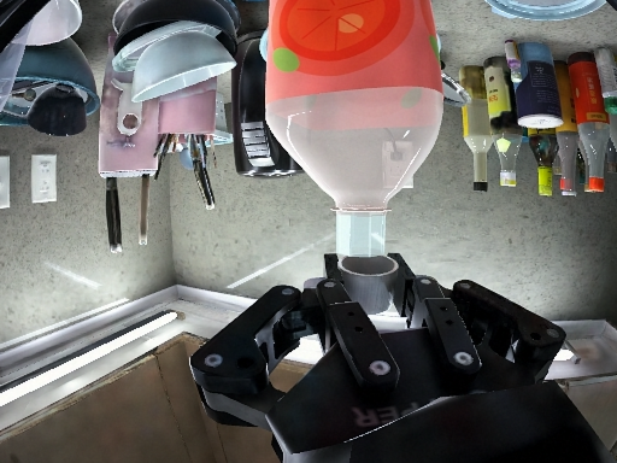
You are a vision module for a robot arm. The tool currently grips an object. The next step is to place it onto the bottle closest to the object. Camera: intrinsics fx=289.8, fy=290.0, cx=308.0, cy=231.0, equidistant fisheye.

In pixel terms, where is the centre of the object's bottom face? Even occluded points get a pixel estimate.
(368, 263)
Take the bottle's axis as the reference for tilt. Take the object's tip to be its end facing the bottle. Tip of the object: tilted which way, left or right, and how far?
2° to the right
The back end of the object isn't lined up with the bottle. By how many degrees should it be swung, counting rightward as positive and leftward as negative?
+2°
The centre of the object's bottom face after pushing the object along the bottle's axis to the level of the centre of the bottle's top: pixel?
(368, 253)
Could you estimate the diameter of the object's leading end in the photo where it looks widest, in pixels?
61
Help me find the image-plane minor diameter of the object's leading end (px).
23
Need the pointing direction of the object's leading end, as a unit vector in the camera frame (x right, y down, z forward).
[-0.01, -0.96, -0.29]
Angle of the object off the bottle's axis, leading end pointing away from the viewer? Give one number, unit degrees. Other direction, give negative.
-9
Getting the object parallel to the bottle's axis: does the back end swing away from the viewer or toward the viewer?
toward
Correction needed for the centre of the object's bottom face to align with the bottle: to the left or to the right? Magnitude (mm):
4 mm left
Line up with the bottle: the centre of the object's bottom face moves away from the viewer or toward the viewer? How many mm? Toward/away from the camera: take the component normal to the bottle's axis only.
Hard to tell from this view: somewhere between 1 mm away and 14 mm away. I'd look again from closer, or from another side.
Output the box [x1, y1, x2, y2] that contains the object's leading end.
[337, 252, 398, 276]
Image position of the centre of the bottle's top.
(360, 251)
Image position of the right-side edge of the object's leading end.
(398, 264)
